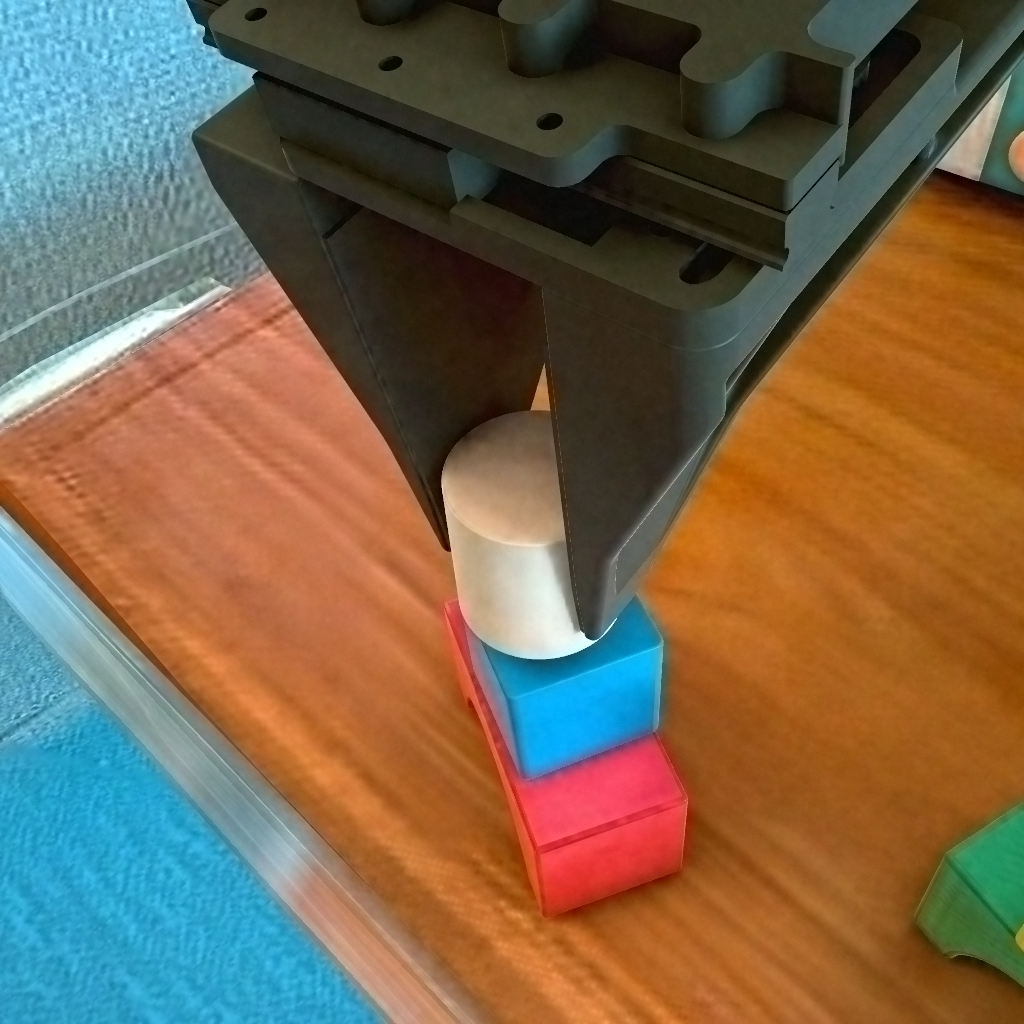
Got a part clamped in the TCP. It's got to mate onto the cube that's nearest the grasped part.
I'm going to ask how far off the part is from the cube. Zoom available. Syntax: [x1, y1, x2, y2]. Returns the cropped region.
[380, 340, 790, 750]
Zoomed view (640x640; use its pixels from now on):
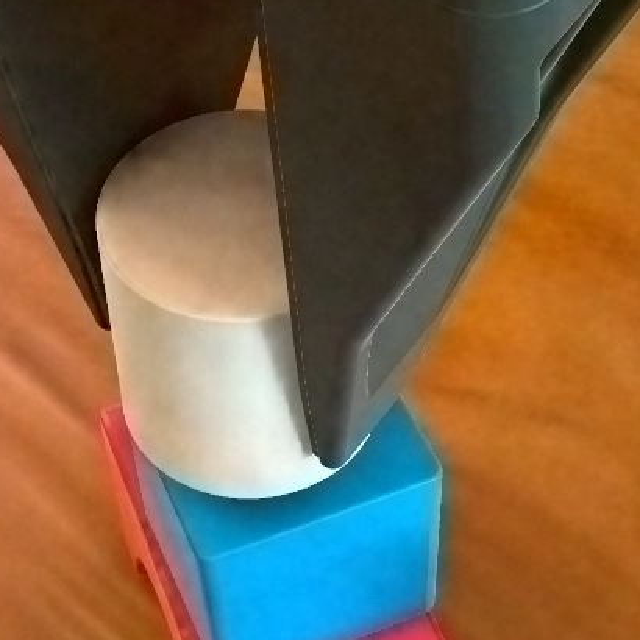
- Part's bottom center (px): (251, 392)
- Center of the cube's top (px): (275, 421)
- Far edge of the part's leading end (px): (243, 295)
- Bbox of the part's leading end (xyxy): [124, 294, 380, 500]
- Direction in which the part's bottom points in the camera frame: [0.06, 0.66, 0.75]
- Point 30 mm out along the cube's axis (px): (262, 247)
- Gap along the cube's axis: 8.5 mm
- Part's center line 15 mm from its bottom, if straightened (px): (243, 305)
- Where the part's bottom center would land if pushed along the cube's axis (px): (255, 437)
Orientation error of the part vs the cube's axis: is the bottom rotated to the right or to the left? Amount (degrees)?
1 degree left
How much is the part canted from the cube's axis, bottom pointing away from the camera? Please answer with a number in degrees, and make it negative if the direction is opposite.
0
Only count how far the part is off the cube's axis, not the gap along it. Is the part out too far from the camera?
No
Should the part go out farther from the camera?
Yes
